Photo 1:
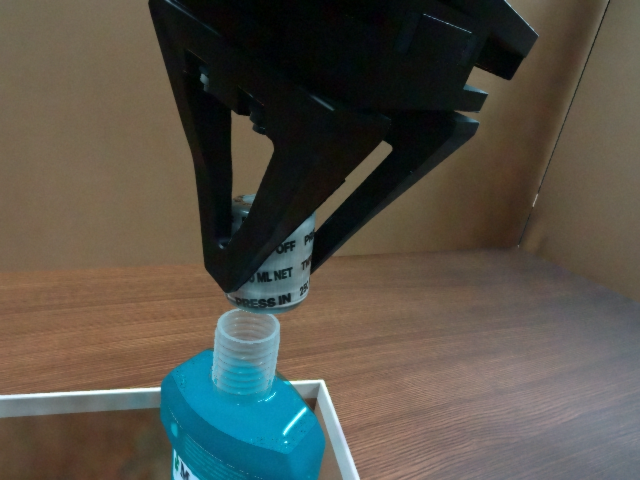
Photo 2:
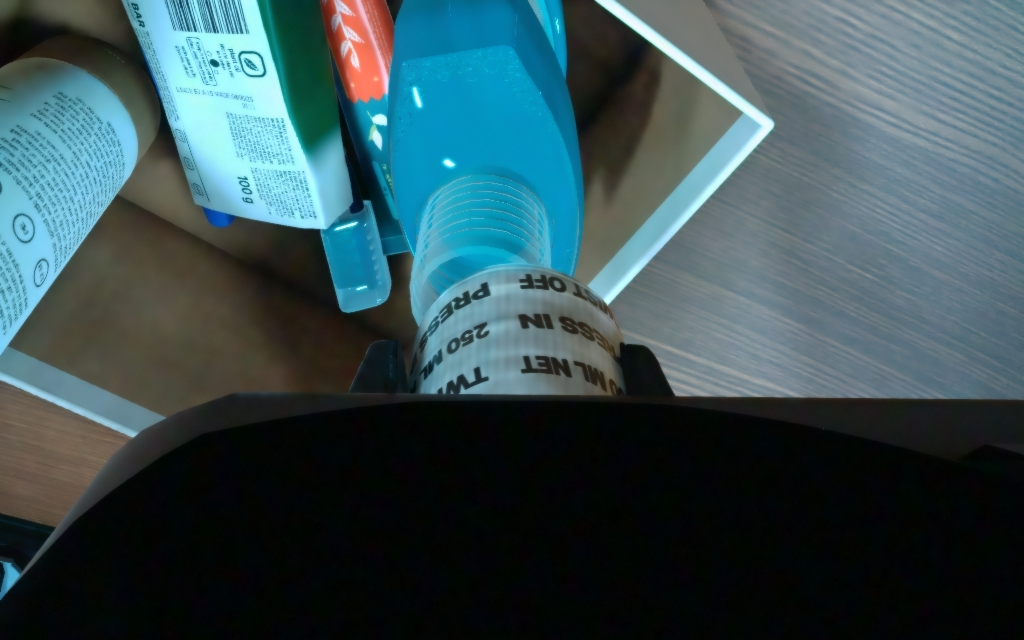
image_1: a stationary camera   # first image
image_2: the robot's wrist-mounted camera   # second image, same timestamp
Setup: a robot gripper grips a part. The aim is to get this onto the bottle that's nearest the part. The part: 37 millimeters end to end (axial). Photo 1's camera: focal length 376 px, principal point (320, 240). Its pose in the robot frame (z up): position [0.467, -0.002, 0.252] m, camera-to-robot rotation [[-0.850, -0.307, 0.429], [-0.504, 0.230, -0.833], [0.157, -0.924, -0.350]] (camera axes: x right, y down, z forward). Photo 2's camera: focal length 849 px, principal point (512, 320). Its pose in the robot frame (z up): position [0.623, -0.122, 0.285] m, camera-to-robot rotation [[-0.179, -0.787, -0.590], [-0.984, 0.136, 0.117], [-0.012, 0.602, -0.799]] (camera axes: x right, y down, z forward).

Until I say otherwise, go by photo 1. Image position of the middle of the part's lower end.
(264, 295)

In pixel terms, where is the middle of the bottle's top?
(249, 324)

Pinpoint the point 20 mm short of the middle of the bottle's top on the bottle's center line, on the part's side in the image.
(254, 277)

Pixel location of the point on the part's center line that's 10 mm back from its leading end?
(266, 271)

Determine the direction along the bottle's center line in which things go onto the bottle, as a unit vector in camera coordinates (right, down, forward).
[-0.16, 0.92, 0.35]

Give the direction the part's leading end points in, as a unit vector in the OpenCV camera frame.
[-0.12, 0.94, 0.31]

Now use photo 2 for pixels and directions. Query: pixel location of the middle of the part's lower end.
(518, 342)

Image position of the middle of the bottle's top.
(479, 304)

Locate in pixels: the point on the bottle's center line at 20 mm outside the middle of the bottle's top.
(474, 382)

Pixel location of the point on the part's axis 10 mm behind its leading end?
(518, 381)

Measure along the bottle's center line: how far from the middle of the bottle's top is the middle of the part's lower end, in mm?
10.5 mm

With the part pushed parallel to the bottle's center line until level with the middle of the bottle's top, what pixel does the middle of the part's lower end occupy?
(518, 304)

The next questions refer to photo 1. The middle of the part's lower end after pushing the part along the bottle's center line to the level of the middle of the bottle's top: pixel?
(262, 318)

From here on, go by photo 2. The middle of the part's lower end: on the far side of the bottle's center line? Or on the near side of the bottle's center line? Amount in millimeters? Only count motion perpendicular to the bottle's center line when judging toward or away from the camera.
near side, 0.4 mm

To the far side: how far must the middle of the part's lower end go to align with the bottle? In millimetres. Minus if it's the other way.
0.4

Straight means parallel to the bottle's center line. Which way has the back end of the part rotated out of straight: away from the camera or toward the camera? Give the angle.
Toward the camera, 3°

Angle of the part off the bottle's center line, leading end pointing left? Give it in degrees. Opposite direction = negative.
0

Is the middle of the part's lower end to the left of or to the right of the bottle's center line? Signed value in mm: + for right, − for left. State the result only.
6.5

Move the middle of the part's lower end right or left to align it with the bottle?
left
